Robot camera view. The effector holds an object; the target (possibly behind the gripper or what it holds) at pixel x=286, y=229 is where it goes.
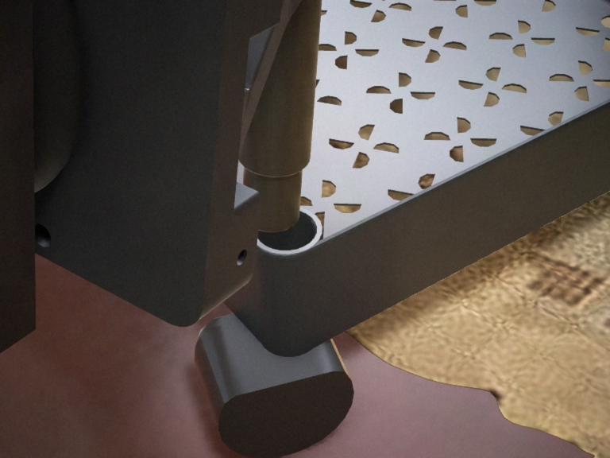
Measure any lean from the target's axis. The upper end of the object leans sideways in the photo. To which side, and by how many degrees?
Right, 4°
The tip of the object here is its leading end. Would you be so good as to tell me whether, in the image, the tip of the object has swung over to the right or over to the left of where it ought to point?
It has swung 4° over to the left.
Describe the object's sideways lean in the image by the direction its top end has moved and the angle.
Right, 4°
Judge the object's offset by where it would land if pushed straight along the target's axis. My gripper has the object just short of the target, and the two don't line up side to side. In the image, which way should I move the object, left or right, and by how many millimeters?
Right, 3.6 mm
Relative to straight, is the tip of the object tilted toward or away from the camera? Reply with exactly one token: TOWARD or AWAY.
TOWARD
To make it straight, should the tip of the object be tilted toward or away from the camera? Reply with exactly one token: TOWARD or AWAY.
AWAY
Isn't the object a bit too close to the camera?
No
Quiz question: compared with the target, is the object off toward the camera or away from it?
Away from it
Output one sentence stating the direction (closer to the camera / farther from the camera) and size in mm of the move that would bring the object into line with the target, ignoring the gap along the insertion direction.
Move it 1.4 mm closer to the camera.
